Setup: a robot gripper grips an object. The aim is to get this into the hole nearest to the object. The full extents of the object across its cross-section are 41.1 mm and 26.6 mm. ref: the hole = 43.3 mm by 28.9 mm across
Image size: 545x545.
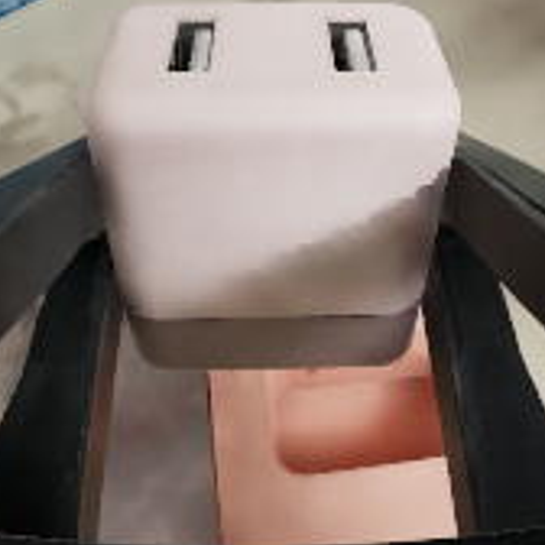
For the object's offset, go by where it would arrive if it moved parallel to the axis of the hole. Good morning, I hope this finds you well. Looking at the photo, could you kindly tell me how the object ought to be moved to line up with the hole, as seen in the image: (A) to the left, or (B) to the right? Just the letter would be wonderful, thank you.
B

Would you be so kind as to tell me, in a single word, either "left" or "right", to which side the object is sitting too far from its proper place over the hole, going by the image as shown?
left

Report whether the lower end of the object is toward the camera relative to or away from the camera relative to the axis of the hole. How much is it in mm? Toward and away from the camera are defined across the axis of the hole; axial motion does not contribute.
toward, 5.0 mm

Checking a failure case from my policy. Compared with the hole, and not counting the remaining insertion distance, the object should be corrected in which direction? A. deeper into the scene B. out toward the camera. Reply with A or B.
A

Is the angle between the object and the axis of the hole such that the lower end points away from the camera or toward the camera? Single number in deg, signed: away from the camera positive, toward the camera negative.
-12

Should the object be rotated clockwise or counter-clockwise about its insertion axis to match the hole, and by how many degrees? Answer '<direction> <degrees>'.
counter-clockwise 4

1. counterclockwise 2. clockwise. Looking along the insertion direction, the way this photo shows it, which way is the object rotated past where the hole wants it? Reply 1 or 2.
2

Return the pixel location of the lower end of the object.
(273, 365)

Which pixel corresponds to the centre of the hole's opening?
(375, 398)

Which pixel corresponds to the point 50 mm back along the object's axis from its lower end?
(271, 126)

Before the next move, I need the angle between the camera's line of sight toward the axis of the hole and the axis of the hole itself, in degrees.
21 deg

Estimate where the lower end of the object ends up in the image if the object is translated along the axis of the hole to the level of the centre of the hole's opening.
(276, 410)

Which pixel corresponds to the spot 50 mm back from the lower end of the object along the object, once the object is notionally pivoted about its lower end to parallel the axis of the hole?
(262, 189)

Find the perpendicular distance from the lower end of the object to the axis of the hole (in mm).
20.2 mm
